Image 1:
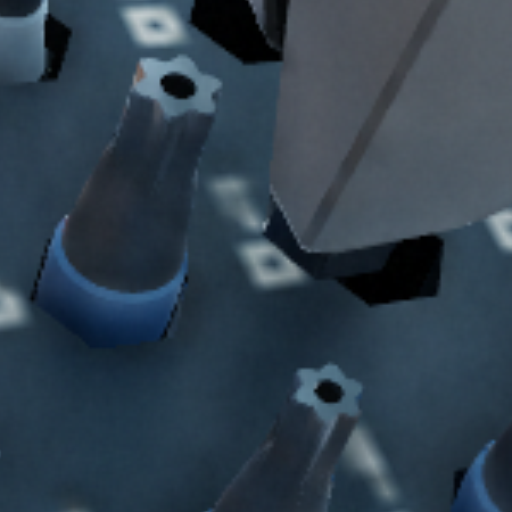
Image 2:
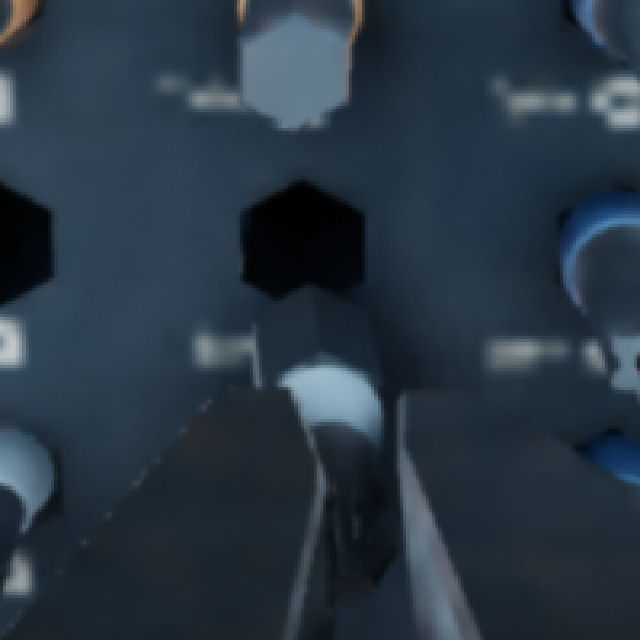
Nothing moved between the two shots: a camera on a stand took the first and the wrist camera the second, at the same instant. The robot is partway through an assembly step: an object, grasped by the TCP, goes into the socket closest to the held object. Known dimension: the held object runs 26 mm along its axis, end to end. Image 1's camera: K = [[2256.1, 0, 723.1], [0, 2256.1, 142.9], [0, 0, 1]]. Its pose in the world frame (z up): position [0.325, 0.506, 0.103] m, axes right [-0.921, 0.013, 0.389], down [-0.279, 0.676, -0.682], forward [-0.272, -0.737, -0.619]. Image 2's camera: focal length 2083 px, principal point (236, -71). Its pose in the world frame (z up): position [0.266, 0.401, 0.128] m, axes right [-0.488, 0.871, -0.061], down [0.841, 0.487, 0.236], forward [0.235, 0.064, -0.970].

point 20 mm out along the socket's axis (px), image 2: (290, 407)

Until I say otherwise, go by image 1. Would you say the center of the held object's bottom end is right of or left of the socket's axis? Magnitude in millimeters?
left, 3.1 mm

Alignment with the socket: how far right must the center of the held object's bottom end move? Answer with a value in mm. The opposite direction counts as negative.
3.1

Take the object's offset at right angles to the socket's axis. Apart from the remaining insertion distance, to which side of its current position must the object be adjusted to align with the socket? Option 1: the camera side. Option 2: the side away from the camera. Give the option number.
2
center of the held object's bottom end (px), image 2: (309, 338)

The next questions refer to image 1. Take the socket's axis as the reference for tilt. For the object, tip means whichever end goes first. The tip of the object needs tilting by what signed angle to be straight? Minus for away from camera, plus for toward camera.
+4.8°

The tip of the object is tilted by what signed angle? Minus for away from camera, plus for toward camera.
-4.8°
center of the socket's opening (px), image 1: (378, 251)

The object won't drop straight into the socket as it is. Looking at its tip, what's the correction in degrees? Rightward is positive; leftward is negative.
+3.5°
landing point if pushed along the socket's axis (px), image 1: (308, 267)
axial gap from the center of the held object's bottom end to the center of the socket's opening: 2.8 mm
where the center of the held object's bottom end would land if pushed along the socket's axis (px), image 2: (310, 317)
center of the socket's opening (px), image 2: (303, 246)
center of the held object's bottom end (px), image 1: (323, 232)

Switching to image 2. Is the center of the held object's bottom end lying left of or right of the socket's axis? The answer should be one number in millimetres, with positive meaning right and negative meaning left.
0.7

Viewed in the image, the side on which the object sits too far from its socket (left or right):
Right

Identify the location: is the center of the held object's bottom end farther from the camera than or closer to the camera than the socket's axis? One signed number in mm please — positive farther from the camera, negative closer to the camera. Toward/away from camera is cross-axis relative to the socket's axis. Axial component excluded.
4.3

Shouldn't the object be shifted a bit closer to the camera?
Yes
